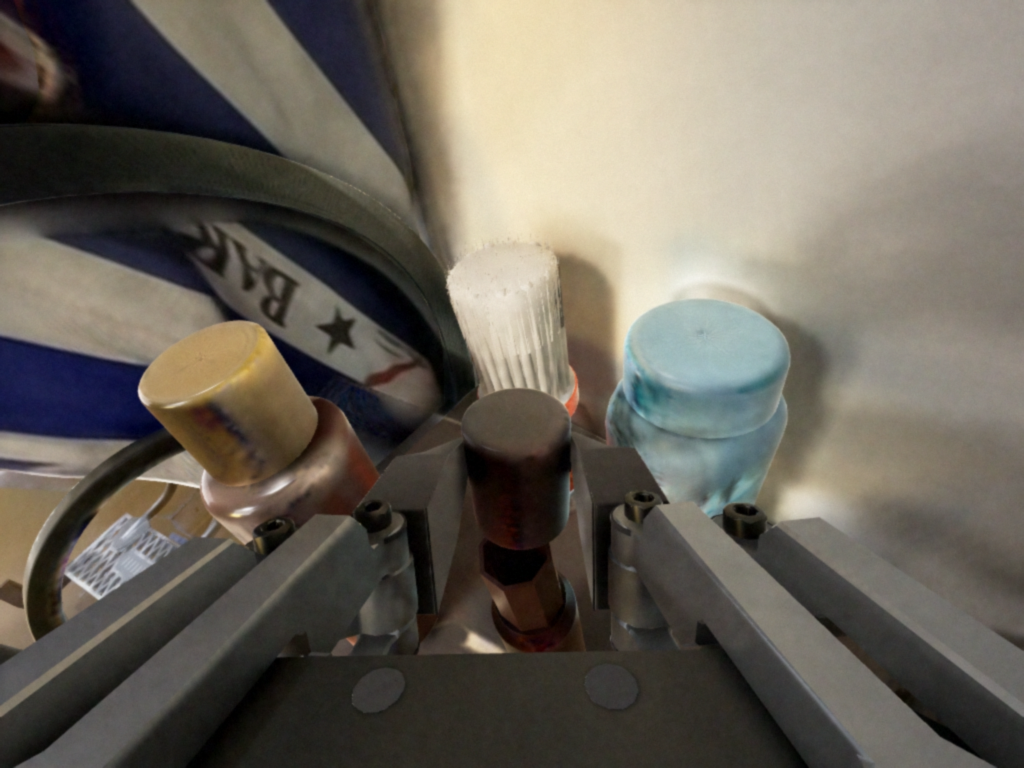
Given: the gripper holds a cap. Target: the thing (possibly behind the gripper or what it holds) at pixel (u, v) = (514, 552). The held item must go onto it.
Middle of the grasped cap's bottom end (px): (521, 510)
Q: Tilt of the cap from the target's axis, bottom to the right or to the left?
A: Left
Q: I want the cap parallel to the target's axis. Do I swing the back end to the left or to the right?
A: Left
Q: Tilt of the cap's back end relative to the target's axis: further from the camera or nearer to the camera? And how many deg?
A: Further, 7 deg
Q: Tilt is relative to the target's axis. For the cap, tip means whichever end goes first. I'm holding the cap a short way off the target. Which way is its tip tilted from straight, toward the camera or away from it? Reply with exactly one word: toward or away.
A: toward
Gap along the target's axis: 10.0 mm
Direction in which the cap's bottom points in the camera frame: [0.07, 0.82, 0.56]
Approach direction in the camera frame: [0.18, 0.72, 0.67]
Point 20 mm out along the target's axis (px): (502, 518)
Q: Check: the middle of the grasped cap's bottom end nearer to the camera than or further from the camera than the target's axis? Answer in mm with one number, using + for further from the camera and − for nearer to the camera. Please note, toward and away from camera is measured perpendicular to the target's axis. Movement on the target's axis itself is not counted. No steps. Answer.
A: 6.9
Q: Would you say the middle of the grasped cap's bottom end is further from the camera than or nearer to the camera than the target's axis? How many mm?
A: Further, 6.9 mm
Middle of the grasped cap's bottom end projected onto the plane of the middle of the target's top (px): (526, 526)
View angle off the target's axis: 28 deg
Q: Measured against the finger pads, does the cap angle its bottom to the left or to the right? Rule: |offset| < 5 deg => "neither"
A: neither
